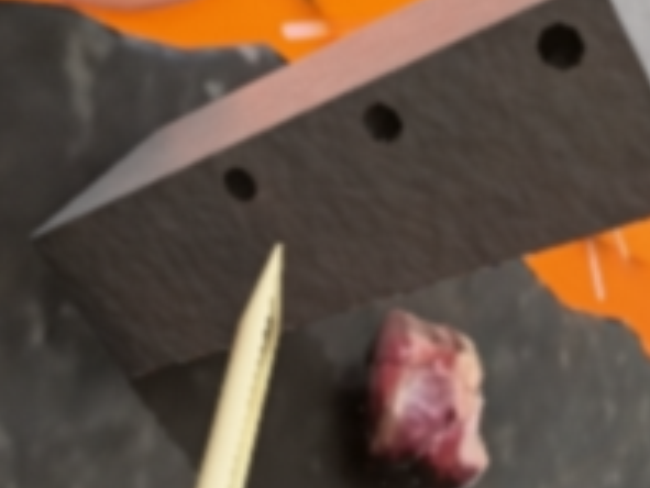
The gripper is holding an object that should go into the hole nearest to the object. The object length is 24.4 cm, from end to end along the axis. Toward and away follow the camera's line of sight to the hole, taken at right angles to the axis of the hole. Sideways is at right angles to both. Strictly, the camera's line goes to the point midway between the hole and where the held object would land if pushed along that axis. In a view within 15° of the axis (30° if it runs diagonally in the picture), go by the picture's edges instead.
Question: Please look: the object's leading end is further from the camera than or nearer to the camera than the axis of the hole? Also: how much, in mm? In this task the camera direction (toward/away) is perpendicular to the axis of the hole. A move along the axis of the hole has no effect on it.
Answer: 2.6 mm further
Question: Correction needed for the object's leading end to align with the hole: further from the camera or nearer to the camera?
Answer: nearer
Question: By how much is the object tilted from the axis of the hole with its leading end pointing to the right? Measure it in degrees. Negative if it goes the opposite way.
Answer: -19
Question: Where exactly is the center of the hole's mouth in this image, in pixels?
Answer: [382, 123]
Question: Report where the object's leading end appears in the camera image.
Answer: [278, 246]
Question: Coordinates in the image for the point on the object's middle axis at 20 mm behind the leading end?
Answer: [252, 355]
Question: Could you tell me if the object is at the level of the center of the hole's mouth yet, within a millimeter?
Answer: no
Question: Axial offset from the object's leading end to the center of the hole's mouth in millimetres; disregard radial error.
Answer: 28.9 mm
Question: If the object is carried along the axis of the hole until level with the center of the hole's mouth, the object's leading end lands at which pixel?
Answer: [378, 140]
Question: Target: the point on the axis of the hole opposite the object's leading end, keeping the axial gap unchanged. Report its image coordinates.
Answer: [281, 228]
